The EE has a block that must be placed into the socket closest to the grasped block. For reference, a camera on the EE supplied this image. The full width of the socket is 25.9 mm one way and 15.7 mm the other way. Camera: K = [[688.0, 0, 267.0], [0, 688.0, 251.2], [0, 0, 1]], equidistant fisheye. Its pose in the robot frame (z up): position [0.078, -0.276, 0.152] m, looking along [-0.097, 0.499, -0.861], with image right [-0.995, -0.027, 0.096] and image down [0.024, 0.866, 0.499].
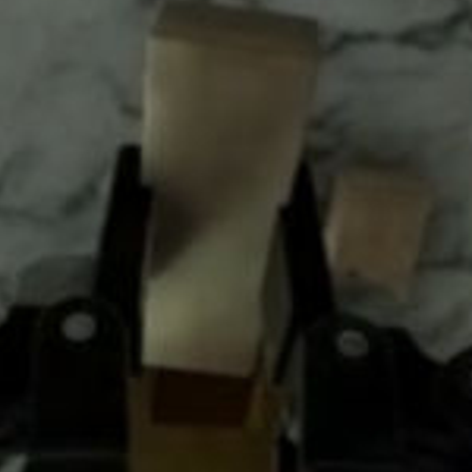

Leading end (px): [196, 345]
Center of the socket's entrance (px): [206, 397]
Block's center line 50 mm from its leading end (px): [219, 160]
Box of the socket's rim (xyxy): [149, 366, 262, 429]
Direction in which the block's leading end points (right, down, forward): [-0.15, 0.72, 0.68]
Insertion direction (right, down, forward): [-0.16, 0.69, 0.71]
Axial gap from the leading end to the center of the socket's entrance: 0.015 m
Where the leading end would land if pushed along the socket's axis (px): [191, 381]
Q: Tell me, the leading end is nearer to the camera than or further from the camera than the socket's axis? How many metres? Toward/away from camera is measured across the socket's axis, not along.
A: Further, 0.004 m
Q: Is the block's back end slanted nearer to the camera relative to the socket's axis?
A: No
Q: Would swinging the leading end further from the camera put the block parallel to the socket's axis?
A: Yes
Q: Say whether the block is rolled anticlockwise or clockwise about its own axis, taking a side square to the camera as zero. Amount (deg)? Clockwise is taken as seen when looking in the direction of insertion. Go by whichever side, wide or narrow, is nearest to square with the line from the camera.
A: Clockwise, 0.5 deg
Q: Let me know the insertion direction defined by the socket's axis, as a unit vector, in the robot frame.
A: [0.11, 0.95, -0.28]
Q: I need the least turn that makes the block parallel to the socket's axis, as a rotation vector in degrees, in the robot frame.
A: [-3, 0, 0]
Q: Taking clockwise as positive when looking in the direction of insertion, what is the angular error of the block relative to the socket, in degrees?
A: 5.5°
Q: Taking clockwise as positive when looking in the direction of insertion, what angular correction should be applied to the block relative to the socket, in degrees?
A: -5.5°
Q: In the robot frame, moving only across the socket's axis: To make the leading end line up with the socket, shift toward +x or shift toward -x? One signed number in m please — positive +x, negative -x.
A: -0.003
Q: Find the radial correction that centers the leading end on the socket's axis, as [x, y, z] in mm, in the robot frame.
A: [-3.4, 1.6, 4.0]
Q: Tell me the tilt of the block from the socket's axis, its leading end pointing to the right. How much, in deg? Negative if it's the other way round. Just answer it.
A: 0.8
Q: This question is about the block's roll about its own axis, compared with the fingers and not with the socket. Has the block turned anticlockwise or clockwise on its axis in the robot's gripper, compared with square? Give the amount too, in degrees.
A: Clockwise, 5.3 deg
